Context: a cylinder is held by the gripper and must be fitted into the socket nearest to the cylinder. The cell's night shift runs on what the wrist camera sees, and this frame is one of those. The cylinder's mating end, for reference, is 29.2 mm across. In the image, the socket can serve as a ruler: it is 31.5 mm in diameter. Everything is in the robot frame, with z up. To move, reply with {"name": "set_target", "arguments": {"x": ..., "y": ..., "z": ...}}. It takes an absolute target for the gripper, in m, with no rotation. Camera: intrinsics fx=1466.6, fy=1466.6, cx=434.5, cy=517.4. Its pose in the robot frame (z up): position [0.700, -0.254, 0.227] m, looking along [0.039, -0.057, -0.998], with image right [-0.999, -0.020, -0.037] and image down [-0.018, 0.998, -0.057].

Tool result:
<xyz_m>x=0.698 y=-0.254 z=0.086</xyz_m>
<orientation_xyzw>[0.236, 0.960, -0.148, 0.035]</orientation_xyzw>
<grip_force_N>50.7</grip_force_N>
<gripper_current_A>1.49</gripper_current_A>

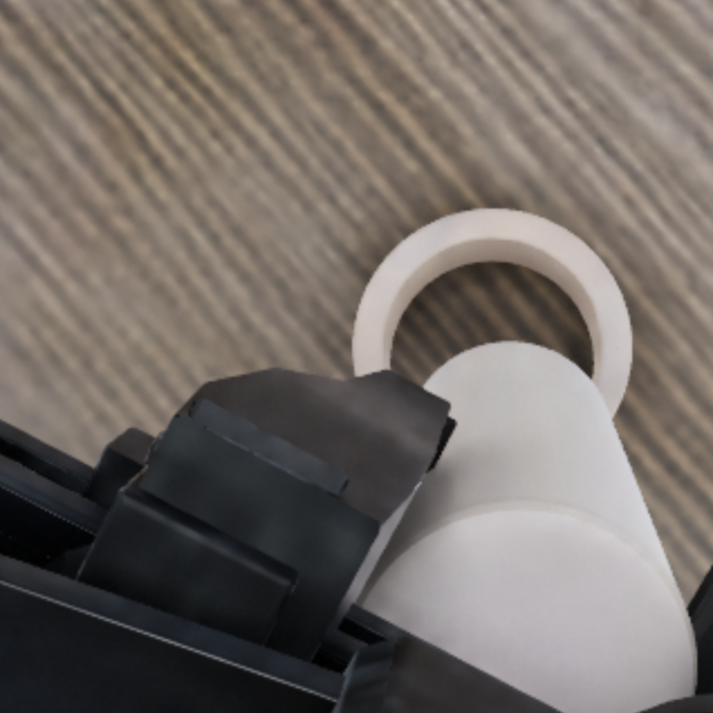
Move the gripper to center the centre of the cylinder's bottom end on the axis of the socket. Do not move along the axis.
{"name": "set_target", "arguments": {"x": 0.701, "y": -0.269, "z": 0.086}}
